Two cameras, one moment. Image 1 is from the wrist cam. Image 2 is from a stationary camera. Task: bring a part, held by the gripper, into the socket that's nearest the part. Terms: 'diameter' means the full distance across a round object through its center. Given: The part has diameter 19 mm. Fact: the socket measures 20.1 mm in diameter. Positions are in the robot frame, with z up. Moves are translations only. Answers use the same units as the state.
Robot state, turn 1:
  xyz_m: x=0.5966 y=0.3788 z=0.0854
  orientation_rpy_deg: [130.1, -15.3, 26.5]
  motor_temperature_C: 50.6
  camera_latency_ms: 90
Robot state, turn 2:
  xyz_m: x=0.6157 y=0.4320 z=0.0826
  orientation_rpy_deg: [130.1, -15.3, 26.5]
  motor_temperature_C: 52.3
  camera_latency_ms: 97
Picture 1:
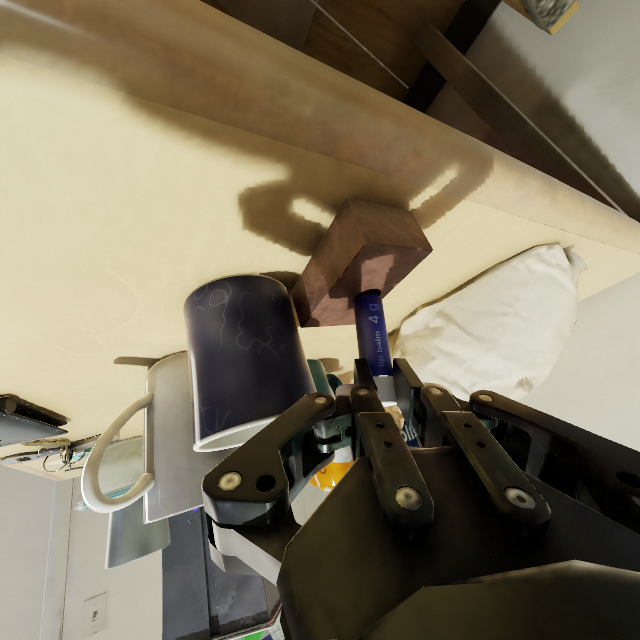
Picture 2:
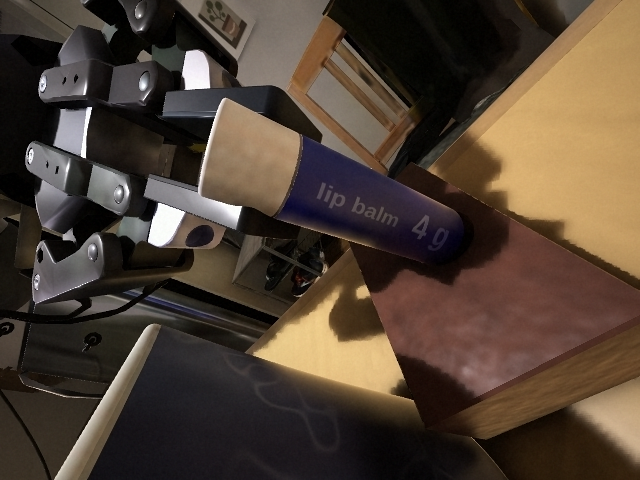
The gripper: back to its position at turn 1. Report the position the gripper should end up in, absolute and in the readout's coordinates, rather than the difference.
x=0.5966 y=0.3788 z=0.0854
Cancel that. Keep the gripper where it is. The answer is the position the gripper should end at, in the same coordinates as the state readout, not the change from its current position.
x=0.6157 y=0.4320 z=0.0826
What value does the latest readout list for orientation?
[130.1, -15.3, 26.5]
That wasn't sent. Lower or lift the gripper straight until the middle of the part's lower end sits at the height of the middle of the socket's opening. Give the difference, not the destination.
x=0.0000 y=0.0000 z=-0.0029
